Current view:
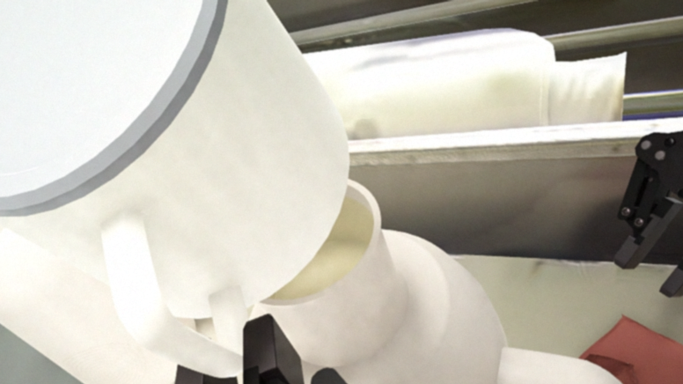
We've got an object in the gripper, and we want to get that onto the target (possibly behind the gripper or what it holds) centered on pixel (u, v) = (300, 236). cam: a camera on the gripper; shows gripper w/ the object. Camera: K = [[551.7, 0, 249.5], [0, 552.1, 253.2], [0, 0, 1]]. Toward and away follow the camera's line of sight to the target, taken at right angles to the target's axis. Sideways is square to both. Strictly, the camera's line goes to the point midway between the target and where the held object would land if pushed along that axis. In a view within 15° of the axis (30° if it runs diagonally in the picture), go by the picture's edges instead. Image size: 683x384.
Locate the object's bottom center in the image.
(212, 181)

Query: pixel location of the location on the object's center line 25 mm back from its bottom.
(171, 144)

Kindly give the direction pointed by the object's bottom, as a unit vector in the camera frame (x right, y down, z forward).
[0.41, 0.31, 0.86]

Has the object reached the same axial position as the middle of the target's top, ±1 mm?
No

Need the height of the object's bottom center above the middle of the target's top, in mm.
44

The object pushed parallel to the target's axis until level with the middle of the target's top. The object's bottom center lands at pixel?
(266, 259)

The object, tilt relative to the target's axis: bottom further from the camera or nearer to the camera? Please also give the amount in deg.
17.5 degrees further

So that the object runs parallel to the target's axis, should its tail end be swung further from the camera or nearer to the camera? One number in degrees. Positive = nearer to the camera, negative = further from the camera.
-17.5

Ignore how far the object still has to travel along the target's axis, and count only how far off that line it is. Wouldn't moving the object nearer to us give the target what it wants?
No

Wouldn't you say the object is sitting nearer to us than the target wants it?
Yes

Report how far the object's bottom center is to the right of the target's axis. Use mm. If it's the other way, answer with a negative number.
-16

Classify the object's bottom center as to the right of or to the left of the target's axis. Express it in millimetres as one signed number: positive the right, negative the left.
-16

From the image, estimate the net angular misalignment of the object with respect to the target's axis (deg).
18.9
